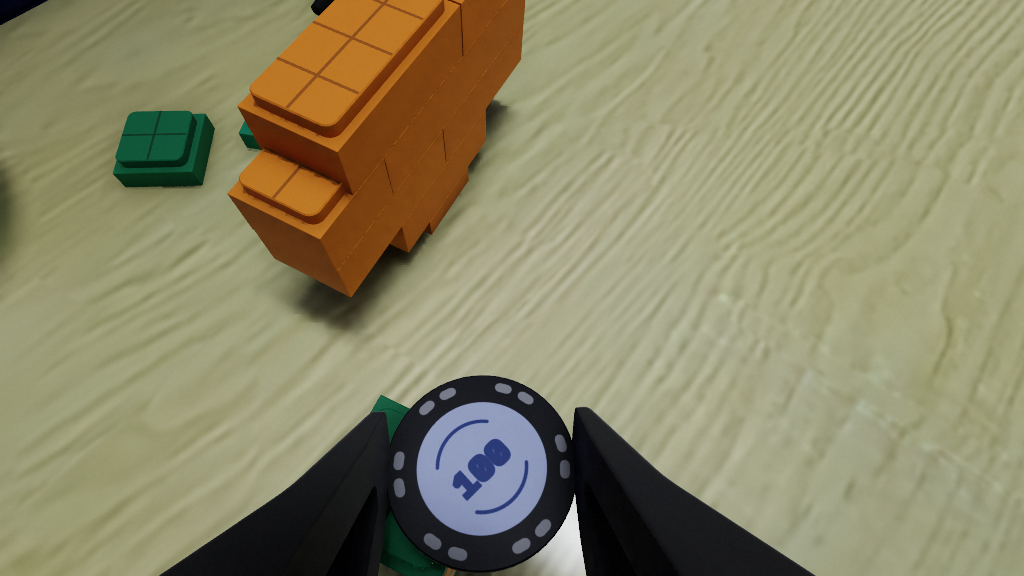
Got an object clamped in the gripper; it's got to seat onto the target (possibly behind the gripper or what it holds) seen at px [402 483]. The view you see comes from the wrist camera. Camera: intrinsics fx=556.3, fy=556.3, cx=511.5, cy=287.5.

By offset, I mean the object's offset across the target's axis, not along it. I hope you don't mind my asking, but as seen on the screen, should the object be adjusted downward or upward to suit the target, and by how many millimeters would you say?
Downward, 3 mm
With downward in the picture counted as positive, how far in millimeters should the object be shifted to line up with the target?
+3 mm
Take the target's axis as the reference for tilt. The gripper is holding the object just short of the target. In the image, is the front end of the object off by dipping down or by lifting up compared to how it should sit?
down
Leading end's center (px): (481, 468)
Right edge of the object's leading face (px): (575, 469)
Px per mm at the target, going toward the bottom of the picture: 4.9
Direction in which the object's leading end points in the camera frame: [-0.04, 0.50, 0.86]
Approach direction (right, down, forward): [-0.04, 0.43, 0.90]
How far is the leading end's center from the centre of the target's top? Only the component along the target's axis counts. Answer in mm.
Can't tell exactly from nearly end-on: probably 0 to 9 mm. A look from the side would help.
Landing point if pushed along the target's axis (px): (482, 471)
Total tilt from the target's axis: 5°
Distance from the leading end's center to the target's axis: 17 mm
